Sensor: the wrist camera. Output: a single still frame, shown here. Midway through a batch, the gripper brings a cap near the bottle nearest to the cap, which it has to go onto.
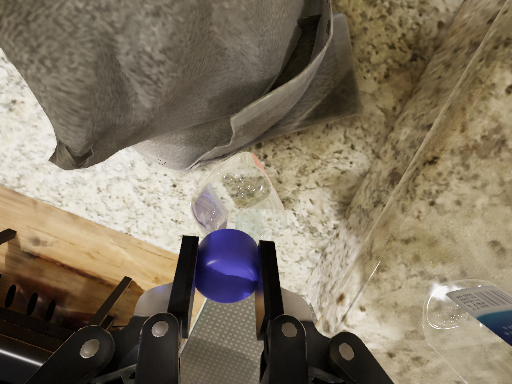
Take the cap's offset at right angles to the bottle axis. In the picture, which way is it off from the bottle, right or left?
left

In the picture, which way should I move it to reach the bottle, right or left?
right

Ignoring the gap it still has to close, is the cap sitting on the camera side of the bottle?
No

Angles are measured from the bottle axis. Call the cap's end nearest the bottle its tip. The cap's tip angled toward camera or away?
toward

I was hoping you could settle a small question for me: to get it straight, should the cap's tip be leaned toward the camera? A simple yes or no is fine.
No
